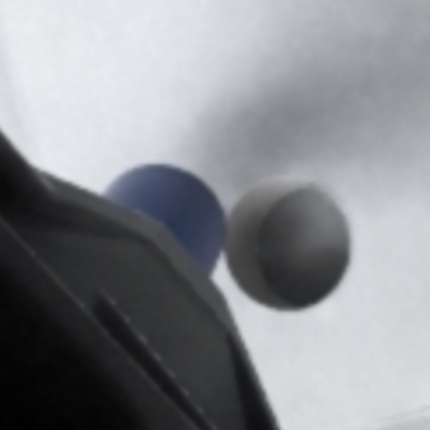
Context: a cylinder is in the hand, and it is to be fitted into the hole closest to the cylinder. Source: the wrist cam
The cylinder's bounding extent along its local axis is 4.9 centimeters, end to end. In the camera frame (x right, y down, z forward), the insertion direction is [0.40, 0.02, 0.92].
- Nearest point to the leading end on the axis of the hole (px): (249, 240)
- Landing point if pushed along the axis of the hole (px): (202, 230)
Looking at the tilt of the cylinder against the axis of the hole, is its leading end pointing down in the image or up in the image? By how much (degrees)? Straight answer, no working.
Up, 17.6 degrees
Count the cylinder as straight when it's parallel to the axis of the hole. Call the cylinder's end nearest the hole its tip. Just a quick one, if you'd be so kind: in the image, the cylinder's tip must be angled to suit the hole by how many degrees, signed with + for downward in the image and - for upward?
+17.6°
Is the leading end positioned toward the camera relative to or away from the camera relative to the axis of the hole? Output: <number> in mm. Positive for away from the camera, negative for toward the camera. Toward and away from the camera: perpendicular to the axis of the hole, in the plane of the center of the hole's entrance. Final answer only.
11
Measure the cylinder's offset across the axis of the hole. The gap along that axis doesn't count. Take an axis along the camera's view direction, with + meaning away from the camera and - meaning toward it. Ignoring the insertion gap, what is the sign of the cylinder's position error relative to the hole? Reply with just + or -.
+
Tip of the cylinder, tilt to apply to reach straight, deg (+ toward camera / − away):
12.9°
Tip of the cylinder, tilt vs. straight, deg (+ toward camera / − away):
-12.9°
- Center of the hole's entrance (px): (285, 243)
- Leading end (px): (160, 226)
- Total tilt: 21.7 degrees
